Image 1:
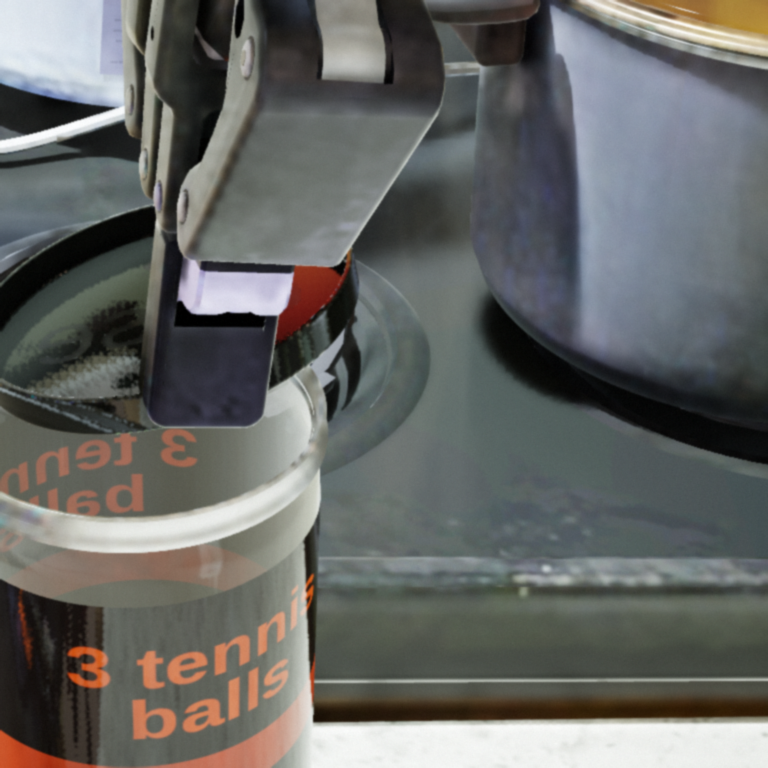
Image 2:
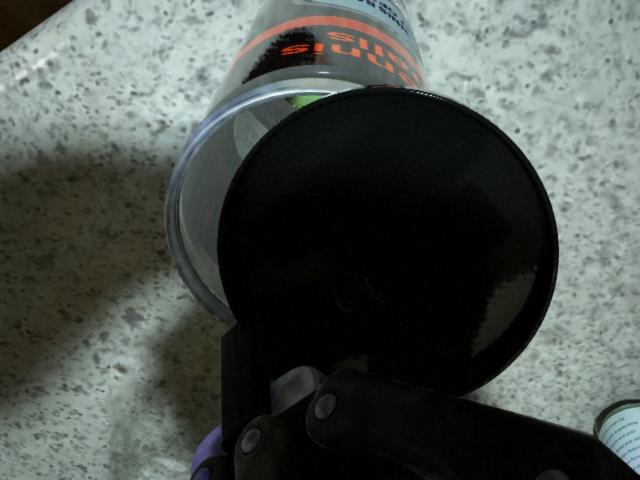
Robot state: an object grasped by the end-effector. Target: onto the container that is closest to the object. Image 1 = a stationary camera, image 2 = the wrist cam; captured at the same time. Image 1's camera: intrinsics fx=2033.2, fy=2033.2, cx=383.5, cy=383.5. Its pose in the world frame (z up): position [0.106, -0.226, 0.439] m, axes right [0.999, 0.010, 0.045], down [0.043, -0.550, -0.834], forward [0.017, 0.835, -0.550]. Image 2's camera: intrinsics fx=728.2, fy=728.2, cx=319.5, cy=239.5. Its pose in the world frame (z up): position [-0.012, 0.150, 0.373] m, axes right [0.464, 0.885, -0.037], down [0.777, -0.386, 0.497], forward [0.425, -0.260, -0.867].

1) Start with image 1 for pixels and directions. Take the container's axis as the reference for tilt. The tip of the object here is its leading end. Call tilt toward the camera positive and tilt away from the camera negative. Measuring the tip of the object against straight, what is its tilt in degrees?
+2°
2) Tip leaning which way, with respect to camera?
Toward the camera.
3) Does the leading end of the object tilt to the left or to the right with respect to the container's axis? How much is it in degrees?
Right, 14 degrees
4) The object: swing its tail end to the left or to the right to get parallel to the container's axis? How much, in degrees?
Right, 14 degrees
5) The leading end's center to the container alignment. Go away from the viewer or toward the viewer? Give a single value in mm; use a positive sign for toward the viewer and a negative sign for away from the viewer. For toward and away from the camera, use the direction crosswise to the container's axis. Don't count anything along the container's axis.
14.9
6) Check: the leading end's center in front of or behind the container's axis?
Behind
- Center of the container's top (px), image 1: (132, 404)
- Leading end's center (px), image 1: (171, 323)
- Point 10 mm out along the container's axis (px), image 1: (131, 361)
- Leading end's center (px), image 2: (384, 249)
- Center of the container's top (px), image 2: (314, 236)
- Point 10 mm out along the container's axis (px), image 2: (312, 257)
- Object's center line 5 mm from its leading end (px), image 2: (382, 256)
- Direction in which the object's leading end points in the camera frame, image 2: [0.14, -0.29, 0.95]
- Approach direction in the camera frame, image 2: [0.04, -0.50, 0.87]
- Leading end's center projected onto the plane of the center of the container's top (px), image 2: (382, 231)
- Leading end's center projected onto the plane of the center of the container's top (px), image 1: (172, 361)
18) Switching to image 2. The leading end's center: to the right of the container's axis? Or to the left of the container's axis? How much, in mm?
Right, 16.9 mm
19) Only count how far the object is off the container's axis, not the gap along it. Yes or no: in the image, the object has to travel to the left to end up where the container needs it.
Yes
